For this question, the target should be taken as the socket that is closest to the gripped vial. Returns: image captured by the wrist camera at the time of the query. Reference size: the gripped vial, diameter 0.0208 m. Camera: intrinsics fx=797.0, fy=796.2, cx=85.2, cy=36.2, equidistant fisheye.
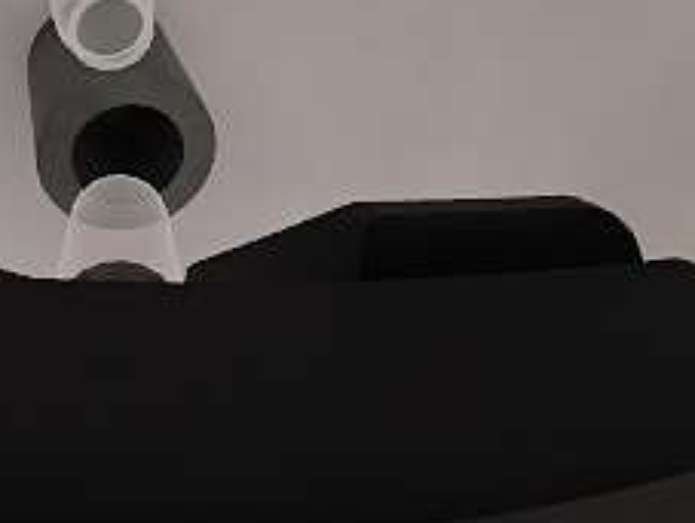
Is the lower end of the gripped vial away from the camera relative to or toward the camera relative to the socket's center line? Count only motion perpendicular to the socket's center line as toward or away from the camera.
Away

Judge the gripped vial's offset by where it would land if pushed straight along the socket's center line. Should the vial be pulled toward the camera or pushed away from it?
pulled

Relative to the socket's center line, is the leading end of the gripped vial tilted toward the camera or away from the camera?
Away

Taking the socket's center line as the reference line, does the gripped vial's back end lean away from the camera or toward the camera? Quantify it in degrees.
Toward, 21°

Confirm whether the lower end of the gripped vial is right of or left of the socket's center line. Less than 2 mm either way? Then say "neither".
Left

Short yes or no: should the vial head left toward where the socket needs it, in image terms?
No
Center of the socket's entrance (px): (127, 156)
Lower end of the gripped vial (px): (119, 220)
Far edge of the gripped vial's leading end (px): (130, 265)
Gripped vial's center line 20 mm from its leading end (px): (118, 247)
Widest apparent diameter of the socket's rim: 114 px
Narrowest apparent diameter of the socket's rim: 97 px
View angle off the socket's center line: 31°
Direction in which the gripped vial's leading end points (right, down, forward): [0.04, -0.03, 1.00]
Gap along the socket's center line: 3.5 mm
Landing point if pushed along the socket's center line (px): (116, 212)
